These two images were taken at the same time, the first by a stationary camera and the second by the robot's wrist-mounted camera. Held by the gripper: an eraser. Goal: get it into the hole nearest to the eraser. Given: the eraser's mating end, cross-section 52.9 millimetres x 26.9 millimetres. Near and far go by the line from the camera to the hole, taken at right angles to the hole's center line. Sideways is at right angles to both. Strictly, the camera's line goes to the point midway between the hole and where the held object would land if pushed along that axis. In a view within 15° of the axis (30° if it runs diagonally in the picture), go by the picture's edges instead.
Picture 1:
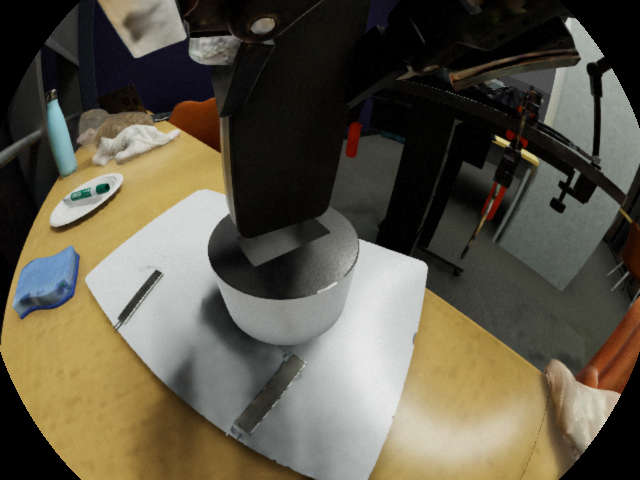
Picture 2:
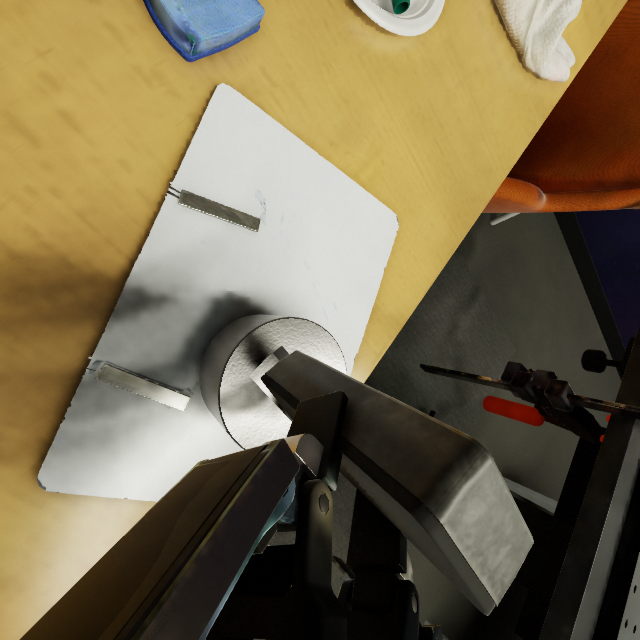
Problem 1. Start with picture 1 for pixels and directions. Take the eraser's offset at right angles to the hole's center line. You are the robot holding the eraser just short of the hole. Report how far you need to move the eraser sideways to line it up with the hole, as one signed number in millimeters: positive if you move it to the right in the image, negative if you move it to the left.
+3 mm
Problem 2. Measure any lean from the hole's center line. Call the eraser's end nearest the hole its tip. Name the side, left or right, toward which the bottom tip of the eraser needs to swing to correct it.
right
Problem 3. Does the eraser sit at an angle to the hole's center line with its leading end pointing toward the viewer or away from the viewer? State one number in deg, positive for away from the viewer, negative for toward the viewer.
4
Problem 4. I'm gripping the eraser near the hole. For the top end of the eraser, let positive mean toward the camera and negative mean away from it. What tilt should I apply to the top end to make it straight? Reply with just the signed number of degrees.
-4
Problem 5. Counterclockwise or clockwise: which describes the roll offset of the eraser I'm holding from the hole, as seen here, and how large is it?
Clockwise, 4°.
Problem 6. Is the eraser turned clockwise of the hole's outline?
Yes.
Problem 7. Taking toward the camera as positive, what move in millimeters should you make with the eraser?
-4 mm
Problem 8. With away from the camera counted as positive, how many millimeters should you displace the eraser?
4 mm
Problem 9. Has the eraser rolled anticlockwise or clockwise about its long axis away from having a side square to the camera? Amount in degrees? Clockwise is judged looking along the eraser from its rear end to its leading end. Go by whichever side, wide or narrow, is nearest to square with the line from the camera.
anticlockwise, 27°
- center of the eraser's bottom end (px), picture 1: (277, 213)
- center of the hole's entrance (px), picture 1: (283, 235)
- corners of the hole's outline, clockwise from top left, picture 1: (233, 238), (305, 211), (331, 232), (254, 267)
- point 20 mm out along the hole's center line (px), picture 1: (282, 208)
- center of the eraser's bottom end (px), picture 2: (297, 391)
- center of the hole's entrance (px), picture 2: (290, 387)
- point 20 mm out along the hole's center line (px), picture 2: (304, 394)
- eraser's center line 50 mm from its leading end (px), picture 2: (339, 423)
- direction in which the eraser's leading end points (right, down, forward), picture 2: [-0.46, -0.12, 0.88]
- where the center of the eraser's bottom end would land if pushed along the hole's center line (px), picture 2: (284, 385)
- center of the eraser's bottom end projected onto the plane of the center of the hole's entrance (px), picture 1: (278, 239)
